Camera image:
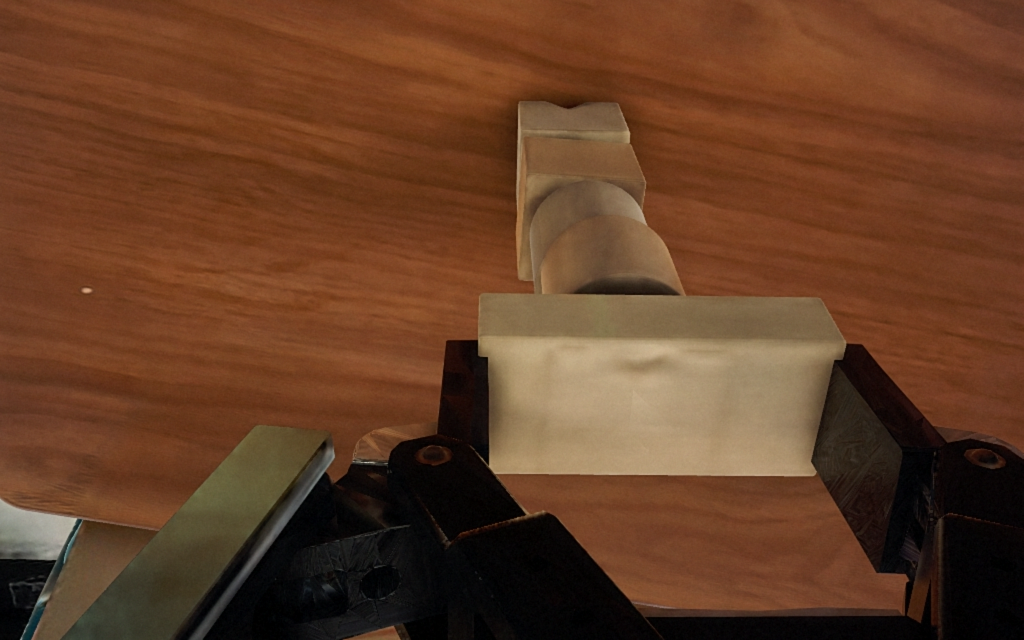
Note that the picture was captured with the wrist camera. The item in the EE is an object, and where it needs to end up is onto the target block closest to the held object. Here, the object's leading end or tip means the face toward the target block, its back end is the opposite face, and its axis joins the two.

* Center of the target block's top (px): x=621, y=342
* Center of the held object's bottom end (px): x=643, y=361
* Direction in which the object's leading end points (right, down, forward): [-0.01, -0.51, 0.86]
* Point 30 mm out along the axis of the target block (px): x=643, y=432
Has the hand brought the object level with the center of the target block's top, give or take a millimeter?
No
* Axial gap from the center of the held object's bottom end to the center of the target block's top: 0.8 cm
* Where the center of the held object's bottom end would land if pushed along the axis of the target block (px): x=637, y=339
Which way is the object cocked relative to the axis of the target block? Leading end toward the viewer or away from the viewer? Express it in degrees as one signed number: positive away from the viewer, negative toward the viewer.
-3
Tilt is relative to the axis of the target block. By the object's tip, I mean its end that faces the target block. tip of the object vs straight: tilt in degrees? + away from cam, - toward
-3°
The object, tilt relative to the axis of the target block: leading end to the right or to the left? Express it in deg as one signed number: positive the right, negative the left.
+1
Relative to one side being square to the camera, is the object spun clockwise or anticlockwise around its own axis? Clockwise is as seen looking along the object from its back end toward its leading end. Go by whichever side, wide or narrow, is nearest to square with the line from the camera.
Clockwise
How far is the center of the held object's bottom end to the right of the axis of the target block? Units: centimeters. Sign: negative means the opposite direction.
+0.3
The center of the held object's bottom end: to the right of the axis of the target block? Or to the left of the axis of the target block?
Right
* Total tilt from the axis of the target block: 3 deg
